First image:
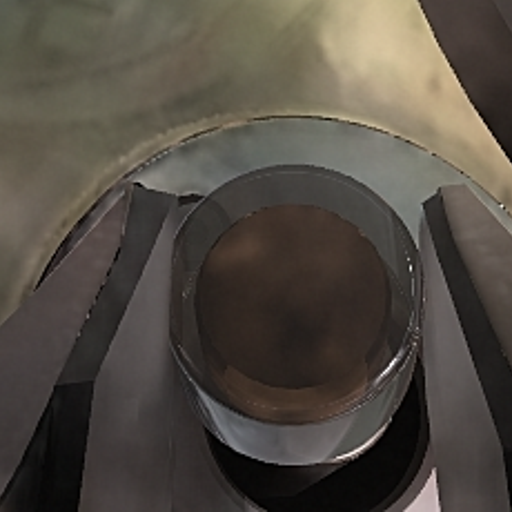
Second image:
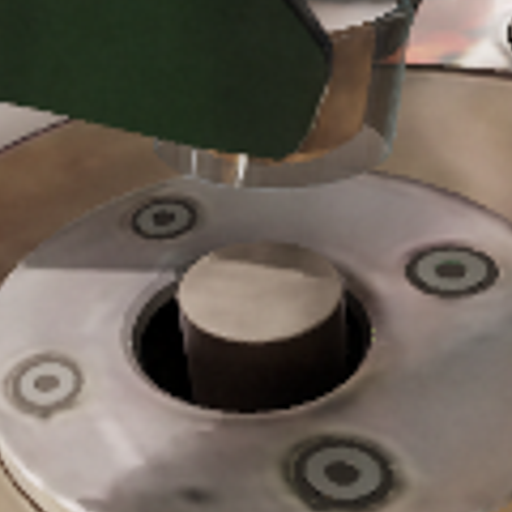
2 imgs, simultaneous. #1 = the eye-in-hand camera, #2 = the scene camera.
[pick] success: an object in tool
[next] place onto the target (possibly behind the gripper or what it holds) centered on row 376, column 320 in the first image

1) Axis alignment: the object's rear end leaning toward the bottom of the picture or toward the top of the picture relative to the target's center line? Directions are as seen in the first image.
up
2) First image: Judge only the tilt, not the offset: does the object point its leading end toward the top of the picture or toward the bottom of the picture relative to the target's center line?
down
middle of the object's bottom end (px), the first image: [294, 338]
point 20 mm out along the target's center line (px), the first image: [369, 334]
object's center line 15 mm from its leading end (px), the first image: [292, 291]
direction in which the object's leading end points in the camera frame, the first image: [0.02, 0.55, 0.84]
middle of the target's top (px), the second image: [257, 287]
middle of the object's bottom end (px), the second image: [267, 146]
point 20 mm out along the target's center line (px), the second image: [243, 158]
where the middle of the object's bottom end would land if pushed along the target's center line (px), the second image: [277, 250]
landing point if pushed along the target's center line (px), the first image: [259, 372]
